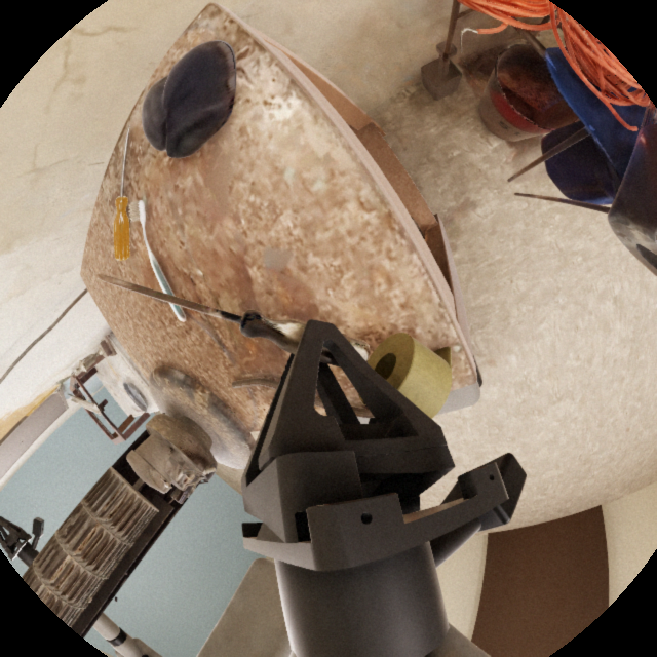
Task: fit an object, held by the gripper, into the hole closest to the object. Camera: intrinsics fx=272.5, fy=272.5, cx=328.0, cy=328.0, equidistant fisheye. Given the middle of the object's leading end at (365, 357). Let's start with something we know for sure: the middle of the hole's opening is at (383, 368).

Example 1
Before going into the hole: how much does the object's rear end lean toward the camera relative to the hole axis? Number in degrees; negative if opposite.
-1
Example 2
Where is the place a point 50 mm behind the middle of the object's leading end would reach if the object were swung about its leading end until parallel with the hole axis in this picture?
(287, 310)
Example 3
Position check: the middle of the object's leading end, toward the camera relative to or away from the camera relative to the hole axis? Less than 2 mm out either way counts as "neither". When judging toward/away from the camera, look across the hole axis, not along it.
Away
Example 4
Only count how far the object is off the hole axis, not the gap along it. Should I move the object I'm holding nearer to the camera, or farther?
I should move it nearer.
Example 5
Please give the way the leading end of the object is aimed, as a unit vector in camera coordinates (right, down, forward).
[0.93, 0.28, 0.25]
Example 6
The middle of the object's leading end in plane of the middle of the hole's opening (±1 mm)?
No
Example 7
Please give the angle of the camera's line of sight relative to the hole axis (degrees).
60 degrees
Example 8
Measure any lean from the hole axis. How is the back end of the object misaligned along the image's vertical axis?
Tilted down
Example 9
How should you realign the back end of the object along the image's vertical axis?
Tilt it up
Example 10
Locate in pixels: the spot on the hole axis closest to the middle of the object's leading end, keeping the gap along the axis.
(368, 358)
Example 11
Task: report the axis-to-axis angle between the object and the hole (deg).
14 degrees
